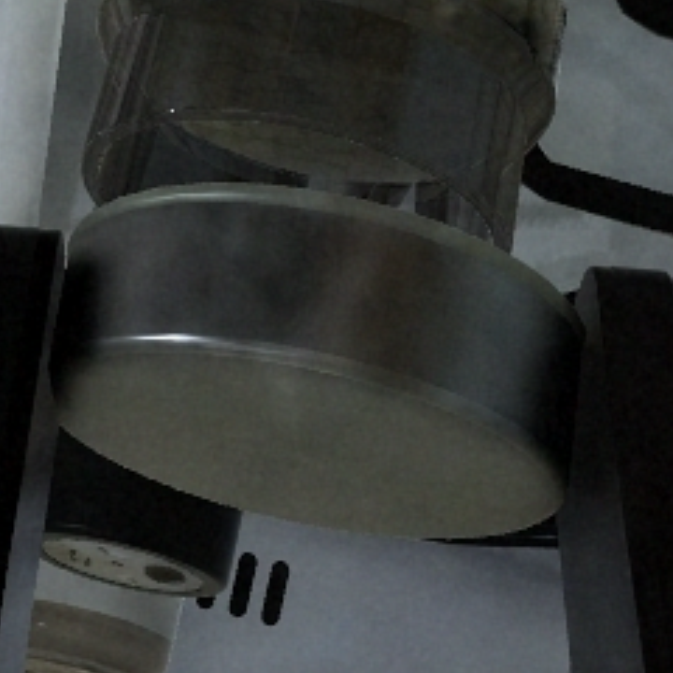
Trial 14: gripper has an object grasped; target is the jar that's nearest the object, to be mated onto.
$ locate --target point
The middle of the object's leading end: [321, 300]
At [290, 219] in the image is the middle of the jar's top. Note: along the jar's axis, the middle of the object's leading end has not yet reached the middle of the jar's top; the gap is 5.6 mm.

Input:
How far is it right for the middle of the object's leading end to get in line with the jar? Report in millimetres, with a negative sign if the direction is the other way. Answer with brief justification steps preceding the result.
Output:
Leading end at [321, 300], jar at [290, 219]
Gap along the axis ≈ 5.6 mm
Pushed straight on, it lands at [332, 241]
Its miss has a component of 46.0 px right
Scale that way ≈ 11.33 px/mm
Offset = 46.0 / 11.33 = 4.1 mm
Answer: -4.1
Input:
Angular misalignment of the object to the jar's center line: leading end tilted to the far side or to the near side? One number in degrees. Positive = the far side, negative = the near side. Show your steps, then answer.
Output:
If it were straight, the object would be seen about 69° from end-on
It's seen about 68° from end-on
Its tail end leans 69 - 68 = 1° to the near side, so its leading end points to the far side
Answer: 1
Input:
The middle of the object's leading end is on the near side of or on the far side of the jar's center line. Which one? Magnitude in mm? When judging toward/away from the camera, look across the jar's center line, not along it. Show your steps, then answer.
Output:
Leading end at [321, 300], jar at [290, 219]
Gap along the axis ≈ 5.6 mm
Pushed straight on, it lands at [332, 241]
Its miss has a component of 12.8 px to the far side
Scale that way ≈ 4.48 px/mm
Offset = 12.8 / 4.48 = 2.9 mm
Answer: far side, 2.9 mm
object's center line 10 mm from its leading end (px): [301, 411]
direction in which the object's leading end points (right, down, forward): [0.21, -0.82, 0.53]
